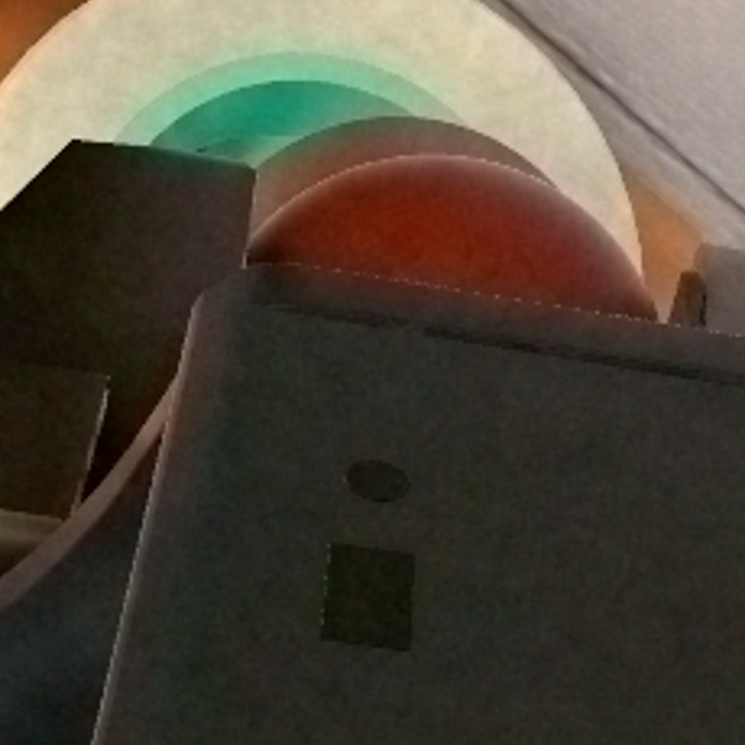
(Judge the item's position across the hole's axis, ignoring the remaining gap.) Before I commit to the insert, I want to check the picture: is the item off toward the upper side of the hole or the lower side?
It's off toward the lower side in the picture.
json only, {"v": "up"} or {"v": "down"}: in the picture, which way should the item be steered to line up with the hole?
{"v": "up"}
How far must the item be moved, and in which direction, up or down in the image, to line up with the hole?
8.9 mm up
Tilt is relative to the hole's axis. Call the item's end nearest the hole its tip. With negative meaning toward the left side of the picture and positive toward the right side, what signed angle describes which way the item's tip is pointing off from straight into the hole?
+8°
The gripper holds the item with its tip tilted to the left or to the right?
The tip is tilted to the right.
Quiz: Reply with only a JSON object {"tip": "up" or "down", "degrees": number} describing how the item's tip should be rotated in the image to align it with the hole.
{"tip": "down", "degrees": 14}
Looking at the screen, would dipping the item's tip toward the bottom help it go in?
Yes
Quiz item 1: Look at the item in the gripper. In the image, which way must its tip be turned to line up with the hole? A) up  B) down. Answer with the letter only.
B
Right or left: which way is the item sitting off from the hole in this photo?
right
